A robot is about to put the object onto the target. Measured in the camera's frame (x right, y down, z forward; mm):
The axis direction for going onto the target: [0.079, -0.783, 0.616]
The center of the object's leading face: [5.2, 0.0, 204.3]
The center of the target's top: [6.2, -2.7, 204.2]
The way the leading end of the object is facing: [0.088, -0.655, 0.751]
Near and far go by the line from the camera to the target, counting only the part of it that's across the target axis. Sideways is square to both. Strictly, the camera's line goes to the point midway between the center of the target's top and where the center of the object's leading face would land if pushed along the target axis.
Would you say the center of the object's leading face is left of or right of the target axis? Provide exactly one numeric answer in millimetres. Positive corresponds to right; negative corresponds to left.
-0.8
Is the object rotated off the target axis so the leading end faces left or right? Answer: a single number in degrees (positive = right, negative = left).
1
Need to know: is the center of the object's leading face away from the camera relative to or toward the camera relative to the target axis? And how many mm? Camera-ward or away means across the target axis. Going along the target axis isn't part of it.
Away, 1.8 mm
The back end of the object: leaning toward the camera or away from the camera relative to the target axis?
Toward
